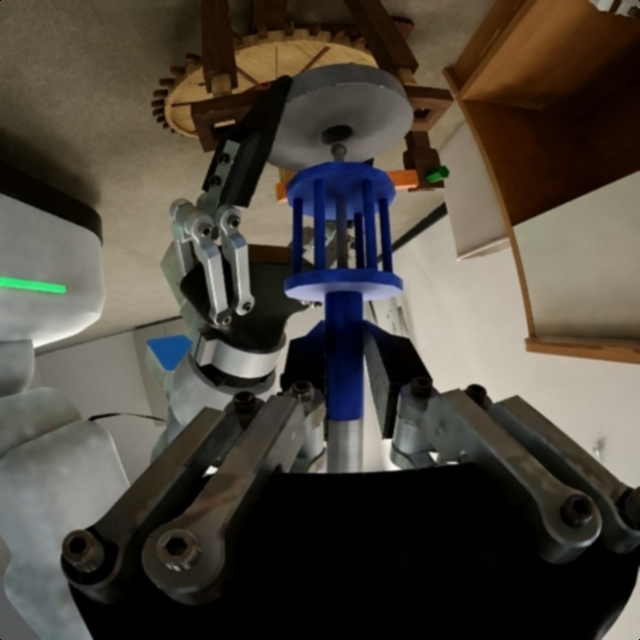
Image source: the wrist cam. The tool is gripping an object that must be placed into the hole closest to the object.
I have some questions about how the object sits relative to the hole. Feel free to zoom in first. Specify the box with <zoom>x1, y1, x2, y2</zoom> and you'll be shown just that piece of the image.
<zoom>290, 90, 390, 190</zoom>
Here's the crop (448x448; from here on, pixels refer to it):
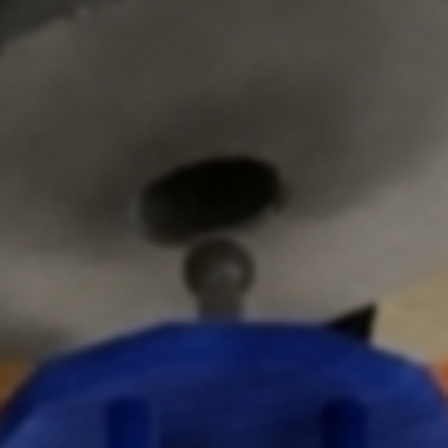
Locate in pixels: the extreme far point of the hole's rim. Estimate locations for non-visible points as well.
[221, 239]
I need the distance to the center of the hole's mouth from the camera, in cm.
16.5 cm
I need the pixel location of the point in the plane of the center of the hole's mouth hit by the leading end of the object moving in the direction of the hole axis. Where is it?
[206, 205]
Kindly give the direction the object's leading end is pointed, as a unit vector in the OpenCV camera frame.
[-0.01, -1.00, 0.08]
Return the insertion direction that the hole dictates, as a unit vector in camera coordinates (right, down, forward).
[-0.21, -0.98, -0.01]
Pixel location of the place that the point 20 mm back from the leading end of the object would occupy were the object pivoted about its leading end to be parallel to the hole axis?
[260, 396]
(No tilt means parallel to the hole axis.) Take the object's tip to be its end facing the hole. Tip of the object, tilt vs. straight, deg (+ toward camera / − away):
-7°
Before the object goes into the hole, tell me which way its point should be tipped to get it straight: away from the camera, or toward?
Toward
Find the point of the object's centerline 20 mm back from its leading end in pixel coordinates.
[223, 391]
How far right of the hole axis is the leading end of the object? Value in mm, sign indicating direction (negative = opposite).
-0.6
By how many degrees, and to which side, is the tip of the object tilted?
10° to the right
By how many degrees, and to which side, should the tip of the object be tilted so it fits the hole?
10° to the left
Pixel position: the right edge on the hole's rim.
[286, 185]
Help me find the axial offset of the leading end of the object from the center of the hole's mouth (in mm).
5.4 mm
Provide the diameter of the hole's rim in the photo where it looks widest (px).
154 px
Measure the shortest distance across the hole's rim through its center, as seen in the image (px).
78 px
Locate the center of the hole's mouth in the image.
[211, 203]
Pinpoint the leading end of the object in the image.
[217, 243]
